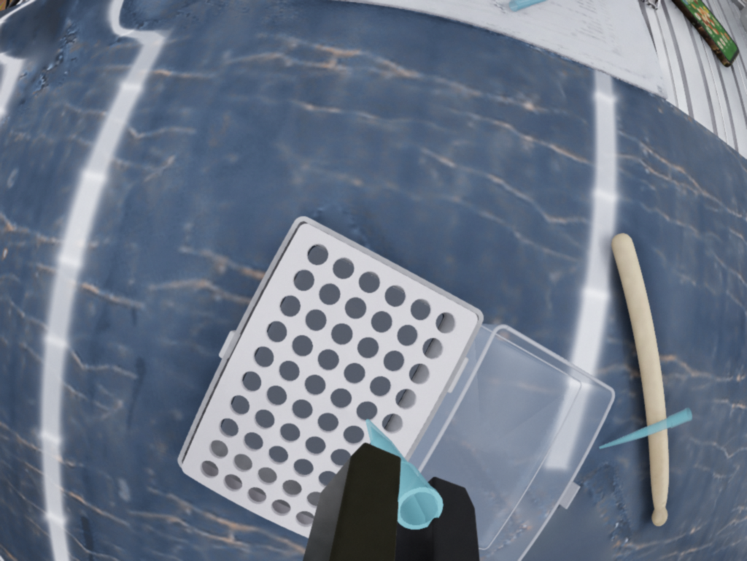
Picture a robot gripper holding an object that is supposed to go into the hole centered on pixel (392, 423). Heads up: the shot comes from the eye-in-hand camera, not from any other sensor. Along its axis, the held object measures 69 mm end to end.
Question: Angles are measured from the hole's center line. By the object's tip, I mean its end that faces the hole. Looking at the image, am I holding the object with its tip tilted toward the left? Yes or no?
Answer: Yes
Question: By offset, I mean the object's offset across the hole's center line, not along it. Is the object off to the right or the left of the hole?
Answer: It's off to the left.
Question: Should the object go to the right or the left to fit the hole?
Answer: It should go to the right.
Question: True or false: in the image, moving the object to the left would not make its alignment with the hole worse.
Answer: False
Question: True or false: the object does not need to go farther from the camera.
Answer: False
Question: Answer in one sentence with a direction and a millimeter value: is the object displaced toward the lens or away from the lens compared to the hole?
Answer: It is displaced 4 mm toward the lens.
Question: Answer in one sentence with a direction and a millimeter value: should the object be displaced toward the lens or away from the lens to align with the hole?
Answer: It should be displaced 4 mm away from the lens.
